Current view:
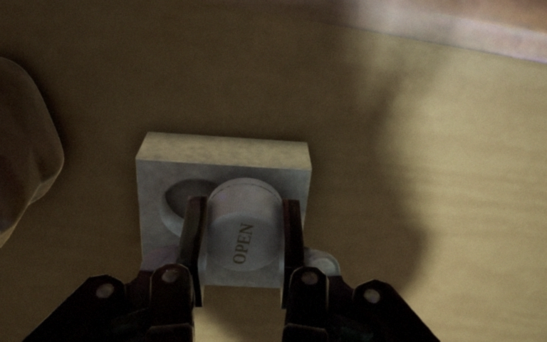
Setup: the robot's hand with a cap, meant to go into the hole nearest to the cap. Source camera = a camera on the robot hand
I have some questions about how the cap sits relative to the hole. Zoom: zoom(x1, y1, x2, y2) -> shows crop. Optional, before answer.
zoom(130, 30, 410, 310)
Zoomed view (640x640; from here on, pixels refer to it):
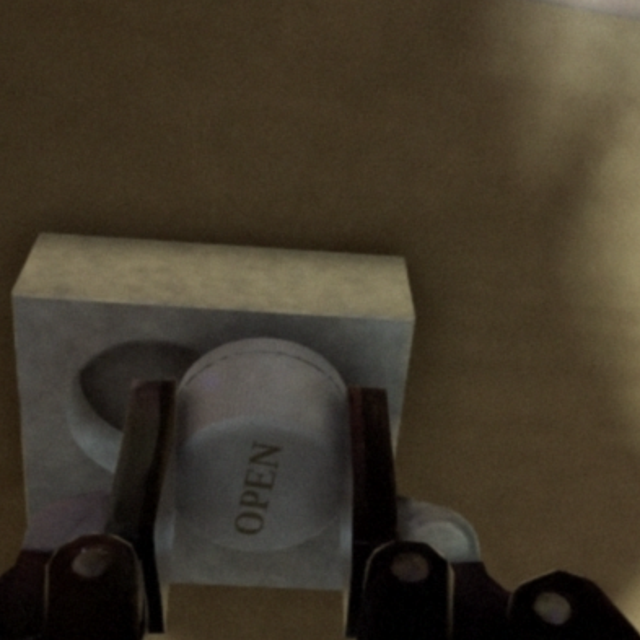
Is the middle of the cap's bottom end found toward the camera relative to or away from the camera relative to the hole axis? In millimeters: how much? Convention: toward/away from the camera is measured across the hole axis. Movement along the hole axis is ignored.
toward, 6 mm
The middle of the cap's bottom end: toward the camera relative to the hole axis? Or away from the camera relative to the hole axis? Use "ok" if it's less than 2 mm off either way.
toward
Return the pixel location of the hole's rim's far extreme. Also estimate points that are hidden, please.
(147, 482)
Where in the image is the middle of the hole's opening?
(154, 413)
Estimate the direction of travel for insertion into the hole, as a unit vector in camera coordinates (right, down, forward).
[-0.02, -0.50, 0.86]
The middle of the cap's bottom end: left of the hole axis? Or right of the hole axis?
right
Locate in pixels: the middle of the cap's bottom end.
(262, 408)
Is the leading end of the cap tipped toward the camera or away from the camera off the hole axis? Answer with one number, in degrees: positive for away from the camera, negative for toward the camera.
-4
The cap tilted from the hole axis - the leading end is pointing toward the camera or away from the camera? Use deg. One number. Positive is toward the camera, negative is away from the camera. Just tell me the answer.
4
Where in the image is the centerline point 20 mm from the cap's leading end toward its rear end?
(258, 484)
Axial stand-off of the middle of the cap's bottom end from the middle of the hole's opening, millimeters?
3 mm
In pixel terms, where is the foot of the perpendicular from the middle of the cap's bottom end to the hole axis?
(152, 423)
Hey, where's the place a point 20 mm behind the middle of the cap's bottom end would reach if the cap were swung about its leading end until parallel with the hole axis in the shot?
(259, 478)
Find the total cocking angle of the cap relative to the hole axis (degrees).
4°
